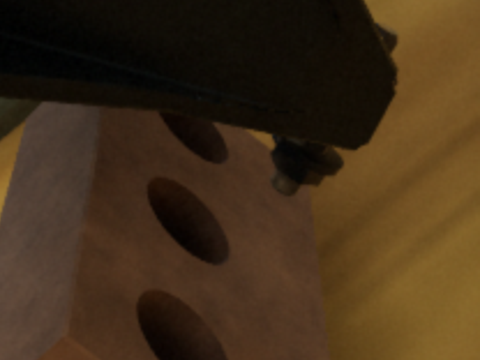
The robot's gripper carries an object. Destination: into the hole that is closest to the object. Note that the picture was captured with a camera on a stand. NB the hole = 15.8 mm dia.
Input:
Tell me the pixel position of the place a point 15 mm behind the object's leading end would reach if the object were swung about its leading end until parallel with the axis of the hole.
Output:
x=360, y=121
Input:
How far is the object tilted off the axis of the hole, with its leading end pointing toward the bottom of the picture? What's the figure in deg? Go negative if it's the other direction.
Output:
14
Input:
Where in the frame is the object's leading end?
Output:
x=281, y=188
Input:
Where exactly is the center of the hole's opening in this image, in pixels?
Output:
x=188, y=219
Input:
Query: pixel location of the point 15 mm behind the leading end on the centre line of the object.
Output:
x=338, y=103
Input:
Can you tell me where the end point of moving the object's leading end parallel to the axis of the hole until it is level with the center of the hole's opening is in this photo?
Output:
x=212, y=247
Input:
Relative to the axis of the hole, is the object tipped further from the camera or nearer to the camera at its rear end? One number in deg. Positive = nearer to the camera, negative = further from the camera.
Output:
1
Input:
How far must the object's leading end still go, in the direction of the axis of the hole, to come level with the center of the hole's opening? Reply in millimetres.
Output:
14 mm
